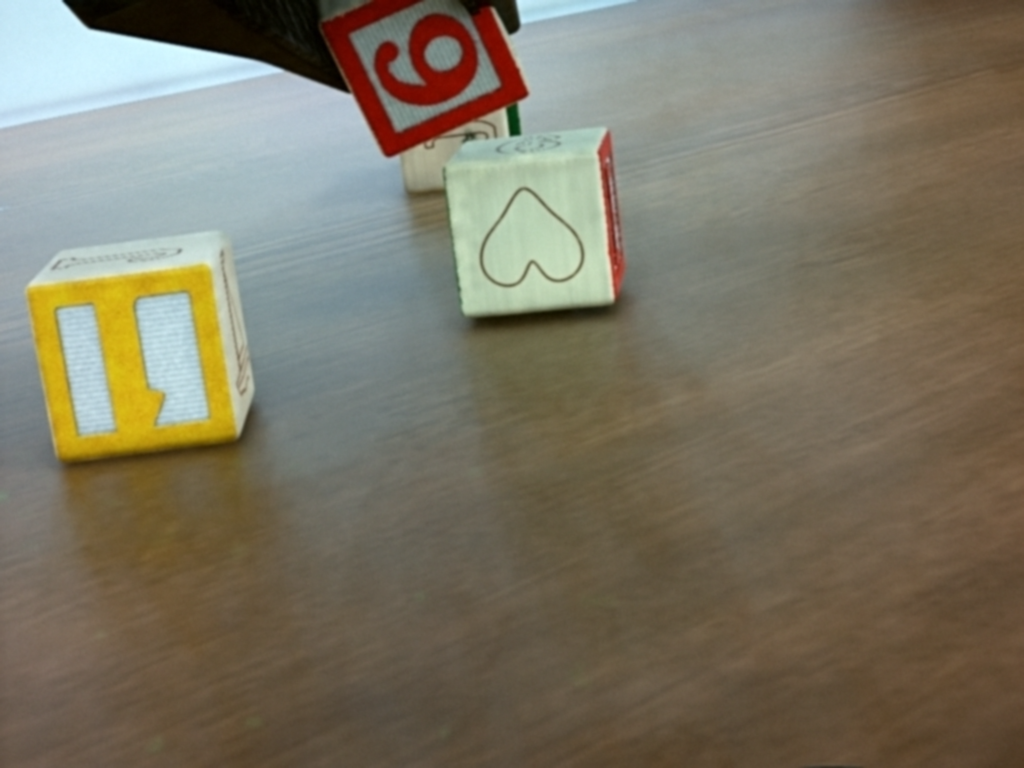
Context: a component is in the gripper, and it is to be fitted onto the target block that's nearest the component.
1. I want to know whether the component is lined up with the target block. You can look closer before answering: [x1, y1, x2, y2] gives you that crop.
[230, 0, 700, 470]
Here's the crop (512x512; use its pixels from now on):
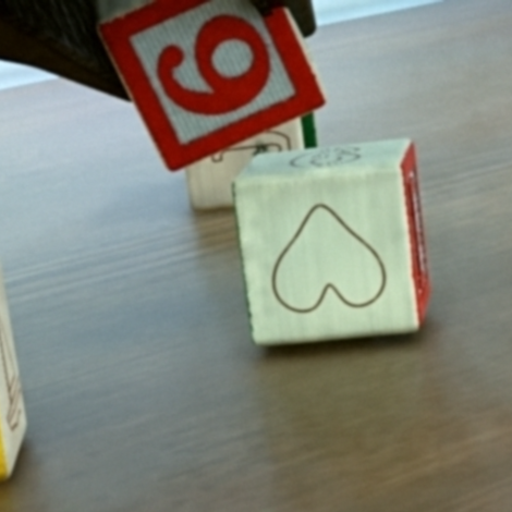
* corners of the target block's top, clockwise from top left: x=252, y=153, x=413, y=136, x=402, y=161, x=229, y=179
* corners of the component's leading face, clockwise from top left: x=157, y=109, x=308, y=42, x=331, y=106, x=169, y=178

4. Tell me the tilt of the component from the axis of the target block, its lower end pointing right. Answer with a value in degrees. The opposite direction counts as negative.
16.2

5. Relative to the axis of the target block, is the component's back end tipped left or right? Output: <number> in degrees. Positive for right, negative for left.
-16.2

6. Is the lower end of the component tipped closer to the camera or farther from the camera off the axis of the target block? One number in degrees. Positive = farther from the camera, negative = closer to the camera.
17.9

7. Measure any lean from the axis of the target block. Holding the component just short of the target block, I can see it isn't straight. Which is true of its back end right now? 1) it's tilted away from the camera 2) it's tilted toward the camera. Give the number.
2
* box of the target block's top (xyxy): [229, 136, 413, 179]

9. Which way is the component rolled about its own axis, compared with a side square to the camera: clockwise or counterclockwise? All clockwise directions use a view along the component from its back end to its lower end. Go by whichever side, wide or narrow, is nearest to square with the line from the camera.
clockwise
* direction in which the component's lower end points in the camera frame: [0.38, 0.77, 0.51]

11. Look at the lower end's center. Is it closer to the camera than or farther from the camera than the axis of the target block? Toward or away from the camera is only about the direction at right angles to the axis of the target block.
closer
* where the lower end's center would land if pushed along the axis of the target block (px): x=248, y=168
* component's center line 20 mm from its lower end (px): x=194, y=10

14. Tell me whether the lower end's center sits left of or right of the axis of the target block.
left

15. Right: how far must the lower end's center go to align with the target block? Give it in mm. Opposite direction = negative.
14
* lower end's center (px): x=240, y=108

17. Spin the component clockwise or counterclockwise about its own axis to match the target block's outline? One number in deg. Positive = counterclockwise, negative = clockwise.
-9.3

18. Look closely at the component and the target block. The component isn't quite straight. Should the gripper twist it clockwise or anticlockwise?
clockwise
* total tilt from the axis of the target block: 24.0 degrees
